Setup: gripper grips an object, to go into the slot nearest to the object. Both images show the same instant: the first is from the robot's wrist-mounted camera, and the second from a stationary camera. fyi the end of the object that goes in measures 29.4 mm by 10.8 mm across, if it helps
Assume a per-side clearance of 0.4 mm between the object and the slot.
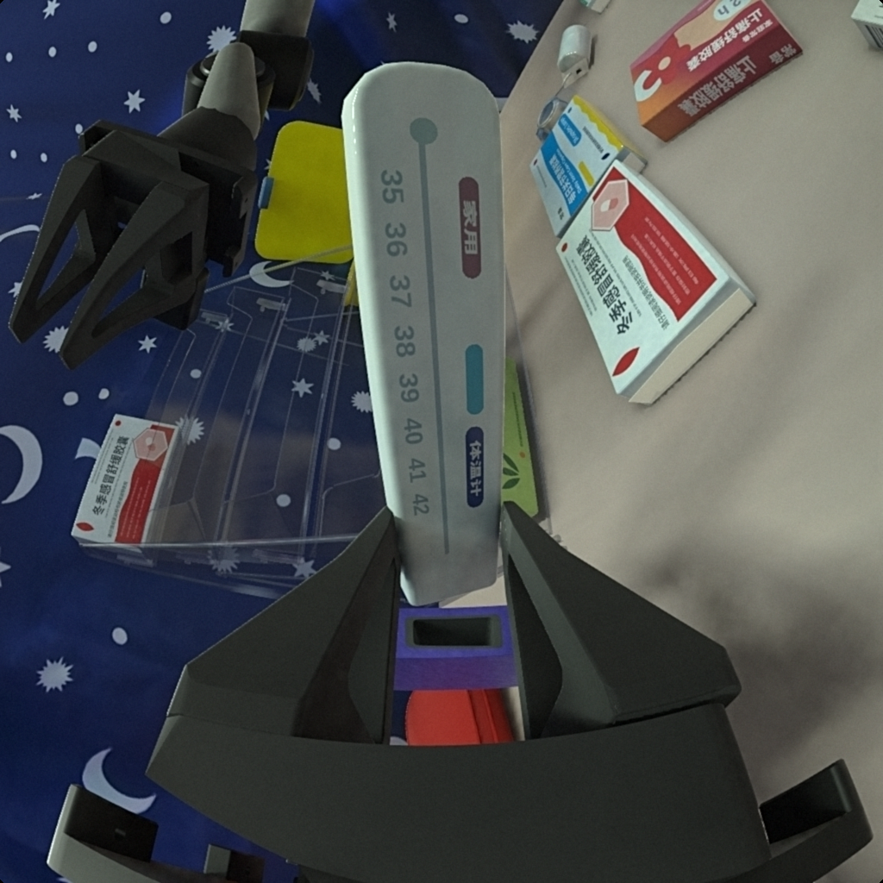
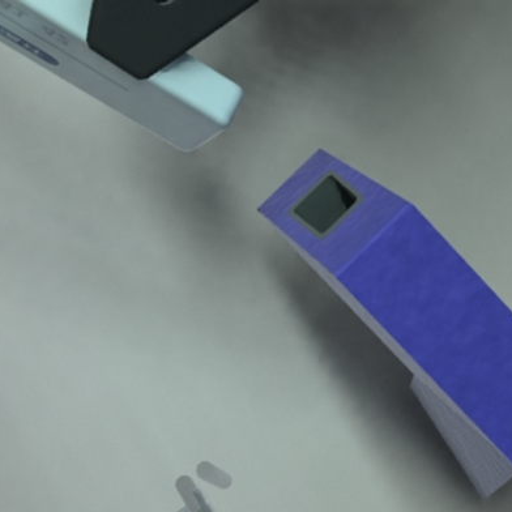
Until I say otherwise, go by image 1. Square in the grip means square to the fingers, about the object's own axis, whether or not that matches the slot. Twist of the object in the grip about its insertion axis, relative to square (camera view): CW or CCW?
CCW
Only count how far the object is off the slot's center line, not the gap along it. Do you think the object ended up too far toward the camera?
No
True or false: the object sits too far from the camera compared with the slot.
True
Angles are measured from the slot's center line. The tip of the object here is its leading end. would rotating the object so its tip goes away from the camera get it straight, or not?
yes
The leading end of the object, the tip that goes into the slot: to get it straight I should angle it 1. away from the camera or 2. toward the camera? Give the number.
1
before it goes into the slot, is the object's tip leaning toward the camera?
yes
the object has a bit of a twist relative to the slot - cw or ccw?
ccw
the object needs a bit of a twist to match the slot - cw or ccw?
cw
